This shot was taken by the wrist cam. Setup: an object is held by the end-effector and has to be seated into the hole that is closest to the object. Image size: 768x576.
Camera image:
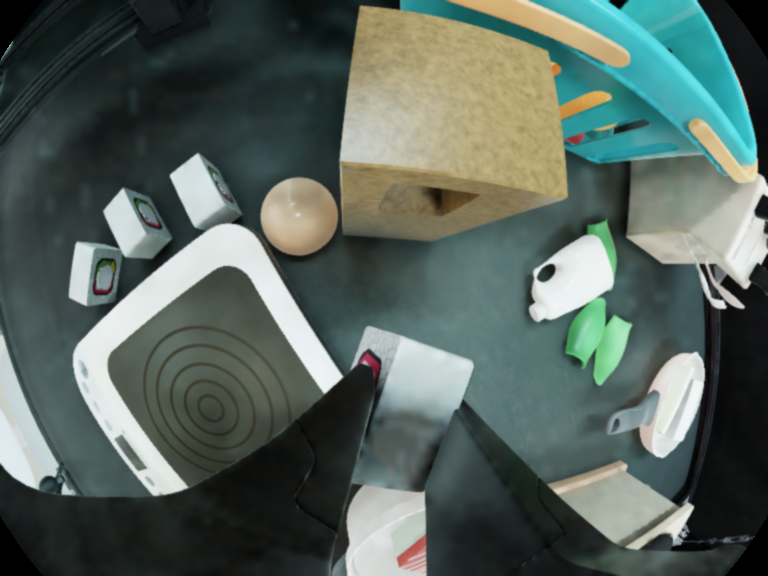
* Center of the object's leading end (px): [415, 341]
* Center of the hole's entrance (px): [422, 202]
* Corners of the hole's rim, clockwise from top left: [391, 182], [483, 194], [442, 216], [376, 210]
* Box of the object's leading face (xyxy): [366, 325, 476, 361]
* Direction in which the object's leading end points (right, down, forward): [0.34, -0.93, 0.14]
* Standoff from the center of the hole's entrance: 0.0381 m
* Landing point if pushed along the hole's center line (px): [423, 198]
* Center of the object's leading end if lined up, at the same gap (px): [414, 337]
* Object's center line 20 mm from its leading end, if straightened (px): [409, 409]
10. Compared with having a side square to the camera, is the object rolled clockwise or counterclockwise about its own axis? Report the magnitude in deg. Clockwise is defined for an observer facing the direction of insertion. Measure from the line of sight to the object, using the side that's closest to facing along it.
24° clockwise
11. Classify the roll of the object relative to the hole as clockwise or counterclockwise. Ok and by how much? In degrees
9° clockwise
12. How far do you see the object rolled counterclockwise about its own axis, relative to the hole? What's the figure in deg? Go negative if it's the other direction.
-9
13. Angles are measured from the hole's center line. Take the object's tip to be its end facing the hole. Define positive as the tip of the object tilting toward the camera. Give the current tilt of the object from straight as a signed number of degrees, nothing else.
-13
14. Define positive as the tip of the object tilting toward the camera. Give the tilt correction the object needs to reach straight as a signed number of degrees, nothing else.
13
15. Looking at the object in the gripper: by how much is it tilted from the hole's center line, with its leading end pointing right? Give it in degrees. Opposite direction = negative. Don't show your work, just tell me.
15
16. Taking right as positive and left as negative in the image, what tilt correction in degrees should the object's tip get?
-15°
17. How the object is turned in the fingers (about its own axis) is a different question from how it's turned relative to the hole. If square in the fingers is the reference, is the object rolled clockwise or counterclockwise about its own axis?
Clockwise
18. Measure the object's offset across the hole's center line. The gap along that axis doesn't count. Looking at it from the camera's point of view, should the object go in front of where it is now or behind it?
behind
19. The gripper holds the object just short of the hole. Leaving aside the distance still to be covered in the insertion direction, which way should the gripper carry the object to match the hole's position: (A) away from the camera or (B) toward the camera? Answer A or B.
A
